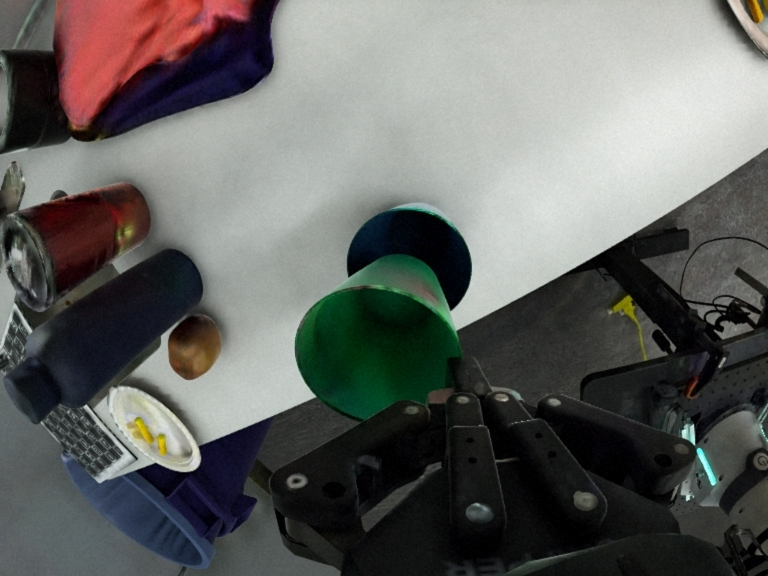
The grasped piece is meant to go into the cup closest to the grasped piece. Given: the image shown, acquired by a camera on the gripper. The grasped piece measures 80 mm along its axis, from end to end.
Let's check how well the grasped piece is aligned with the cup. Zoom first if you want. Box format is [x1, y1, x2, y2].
[250, 180, 520, 450]
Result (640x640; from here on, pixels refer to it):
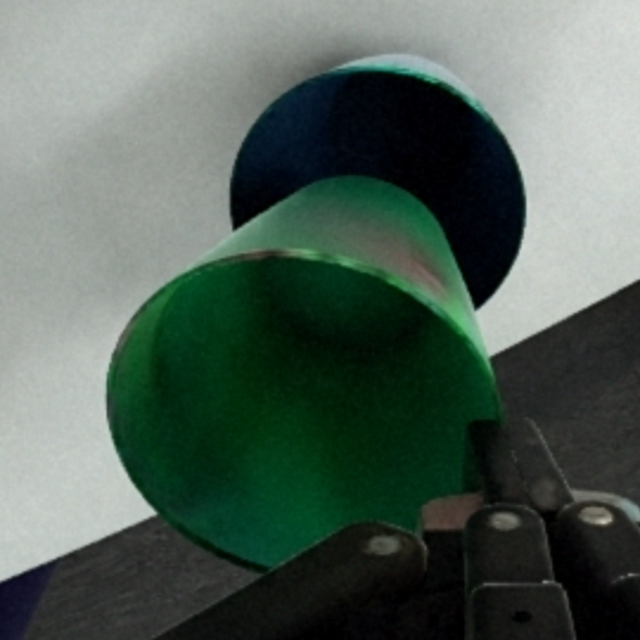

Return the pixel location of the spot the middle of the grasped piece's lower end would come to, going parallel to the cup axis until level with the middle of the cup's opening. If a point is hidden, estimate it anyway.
[355, 265]

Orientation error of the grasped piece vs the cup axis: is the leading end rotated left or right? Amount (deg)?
0°

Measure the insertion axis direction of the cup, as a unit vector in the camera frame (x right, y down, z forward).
[0.16, -0.42, 0.89]

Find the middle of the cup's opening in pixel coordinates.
[375, 213]

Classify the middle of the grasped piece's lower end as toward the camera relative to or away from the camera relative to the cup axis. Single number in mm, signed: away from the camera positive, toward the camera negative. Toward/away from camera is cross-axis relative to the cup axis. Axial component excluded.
16

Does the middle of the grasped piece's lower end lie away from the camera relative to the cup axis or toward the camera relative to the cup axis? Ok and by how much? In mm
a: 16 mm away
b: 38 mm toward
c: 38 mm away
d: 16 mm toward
a

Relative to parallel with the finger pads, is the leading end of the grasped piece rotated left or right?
right

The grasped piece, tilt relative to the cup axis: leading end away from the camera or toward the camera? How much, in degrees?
away, 1°

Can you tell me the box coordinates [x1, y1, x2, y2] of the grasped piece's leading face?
[260, 174, 451, 349]

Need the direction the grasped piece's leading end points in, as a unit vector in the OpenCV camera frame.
[0.16, -0.41, 0.90]

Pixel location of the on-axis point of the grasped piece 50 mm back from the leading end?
[326, 361]

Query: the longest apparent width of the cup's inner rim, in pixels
289 px

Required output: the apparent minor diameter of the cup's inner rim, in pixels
266 px

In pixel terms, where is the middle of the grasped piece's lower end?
[355, 266]

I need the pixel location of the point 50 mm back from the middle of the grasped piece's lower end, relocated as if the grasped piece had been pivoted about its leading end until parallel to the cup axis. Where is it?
[327, 363]

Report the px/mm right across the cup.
3.8
